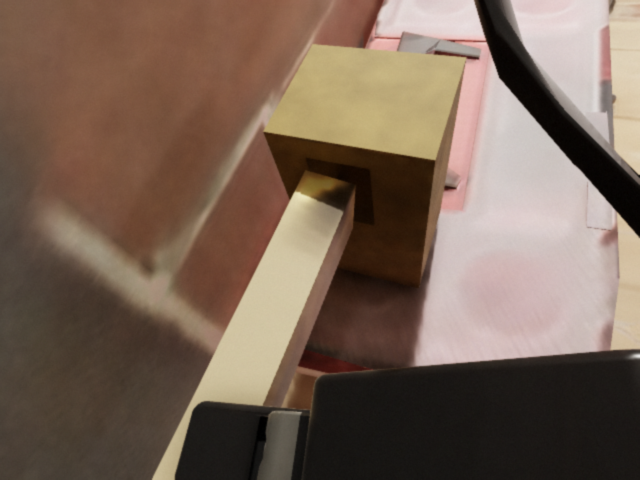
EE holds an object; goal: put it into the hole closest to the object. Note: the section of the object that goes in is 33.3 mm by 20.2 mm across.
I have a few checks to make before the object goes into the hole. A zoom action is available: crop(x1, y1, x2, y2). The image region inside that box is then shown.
crop(140, 90, 460, 410)
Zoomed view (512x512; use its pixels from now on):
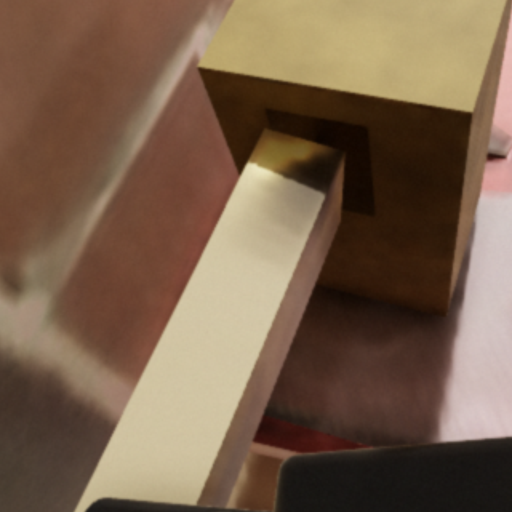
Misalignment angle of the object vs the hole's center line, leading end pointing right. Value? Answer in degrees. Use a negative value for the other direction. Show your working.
Leading end at (305, 177)
50 mm back along its center line: (227, 353)
If it were straight, that would be at (230, 354)
The difference has a component of 3.3 px left
At about 4.45 px/mm, that's 3.3 / 4.45 = 0.7 mm
Its rear end leans asin(0.7 / 50) = 1° that way, so its leading end points right
Answer: 1
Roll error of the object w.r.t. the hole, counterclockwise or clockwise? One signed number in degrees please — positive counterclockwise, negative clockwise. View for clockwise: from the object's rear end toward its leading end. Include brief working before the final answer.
Across its leading end, its midline runs from (269, 167) to (343, 189)
Matched to the hole, that would run from (270, 169) to (342, 186)
So it's rolled about 7° clockwise
Answer: -7
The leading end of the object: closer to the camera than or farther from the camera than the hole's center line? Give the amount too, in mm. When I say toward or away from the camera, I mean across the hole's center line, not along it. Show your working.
Leading end at (305, 177), hole at (324, 166)
Gap along the axis ≈ 3.4 mm
Pushed straight in, it lands at (310, 167)
Its miss has a component of 6.1 px farther from the camera
Scale that way ≈ 2.06 px/mm
Offset = 6.1 / 2.06 = 3.0 mm
Answer: 3.0 mm farther
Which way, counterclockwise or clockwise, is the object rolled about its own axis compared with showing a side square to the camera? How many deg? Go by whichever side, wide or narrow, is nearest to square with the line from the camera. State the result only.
14° counterclockwise
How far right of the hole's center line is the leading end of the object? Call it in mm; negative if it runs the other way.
-3.3
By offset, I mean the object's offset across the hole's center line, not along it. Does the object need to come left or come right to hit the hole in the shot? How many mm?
Right, 3.3 mm
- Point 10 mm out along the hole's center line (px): (311, 198)
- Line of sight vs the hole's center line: 58°
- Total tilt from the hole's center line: 1°
